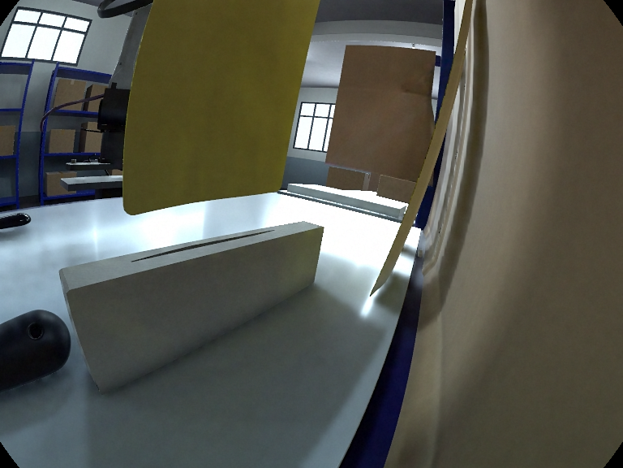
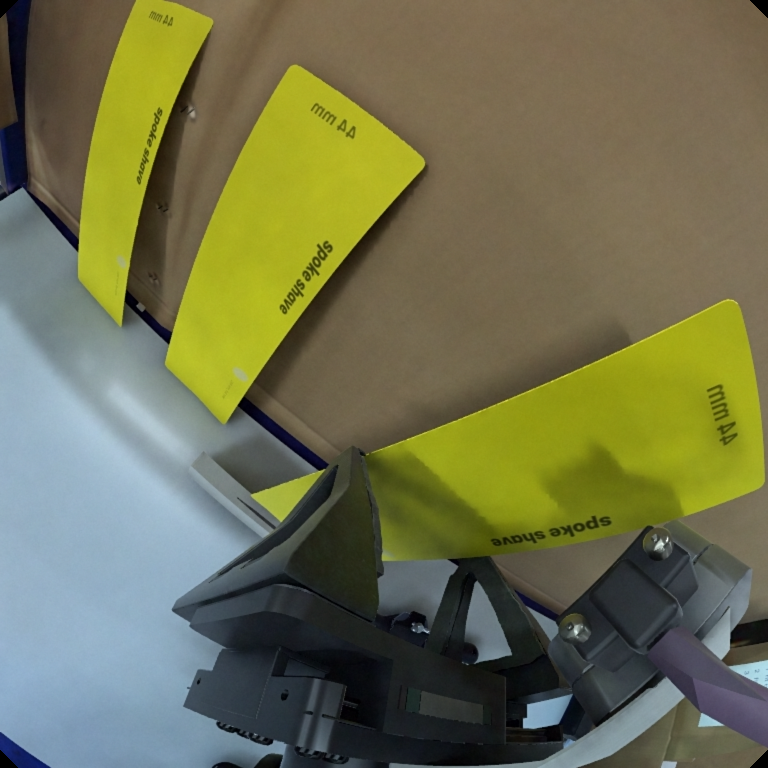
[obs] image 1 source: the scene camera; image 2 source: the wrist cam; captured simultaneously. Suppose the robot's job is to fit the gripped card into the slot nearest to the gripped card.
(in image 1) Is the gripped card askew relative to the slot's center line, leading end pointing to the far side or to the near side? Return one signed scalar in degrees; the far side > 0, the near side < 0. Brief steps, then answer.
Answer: Leading end at [219, 199]
50 mm back along its center line: [241, 63]
If it were straight, that would be at [241, 67]
The difference has a component of 5.0 px to the near side
At about 0.91 px/mm, that's 5.0 / 0.91 = 5.5 mm
Its tail end leans asin(5.5 / 50) = 6° that way, so its leading end points to the far side
Answer: +6

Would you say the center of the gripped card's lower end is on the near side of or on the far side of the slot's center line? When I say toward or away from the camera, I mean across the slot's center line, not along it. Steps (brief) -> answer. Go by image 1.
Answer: Image 1: leading end at [219, 199], slot at [217, 241]
Image 2: leading end at [290, 530], slot at [277, 530]
Let g be the gap along the axis, d the offset away from image 1's camera, and s the offset to the right in image 1
s ≈ -0.7 mm
In image 1 it looks 15.5 mm out along the axis: 0.95 g + 0.32 d = 15.5
In image 2 it looks 9.1 mm out along the axis: 0.29 g - 0.95 d - 0.13 s = 9.1
Solving: g = 17.7 mm, d = -4.1 mm
Answer: near side

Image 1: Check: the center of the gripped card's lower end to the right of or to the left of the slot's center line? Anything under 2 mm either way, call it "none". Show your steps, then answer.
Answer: Leading end at [219, 199], slot at [217, 241]
Gap along the axis ≈ 17.8 mm
Pushed straight in, it lands at [215, 245]
Its miss has a component of 1.8 px left
Scale that way ≈ 2.49 px/mm
Offset = 1.8 / 2.49 = 0.7 mm
Answer: none

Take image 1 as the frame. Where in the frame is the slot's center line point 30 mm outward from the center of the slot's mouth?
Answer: [224, 166]

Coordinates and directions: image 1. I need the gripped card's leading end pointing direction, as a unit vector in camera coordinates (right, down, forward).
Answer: [-0.20, 0.92, 0.35]

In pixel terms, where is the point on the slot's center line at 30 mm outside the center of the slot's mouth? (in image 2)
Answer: [290, 529]

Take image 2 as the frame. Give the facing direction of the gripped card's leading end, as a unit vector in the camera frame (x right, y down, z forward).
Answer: [-0.63, 0.37, 0.69]

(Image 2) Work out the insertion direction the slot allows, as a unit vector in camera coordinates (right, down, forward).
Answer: [-0.54, 0.37, 0.75]

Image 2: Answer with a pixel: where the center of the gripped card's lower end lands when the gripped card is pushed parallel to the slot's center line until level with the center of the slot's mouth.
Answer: [283, 530]
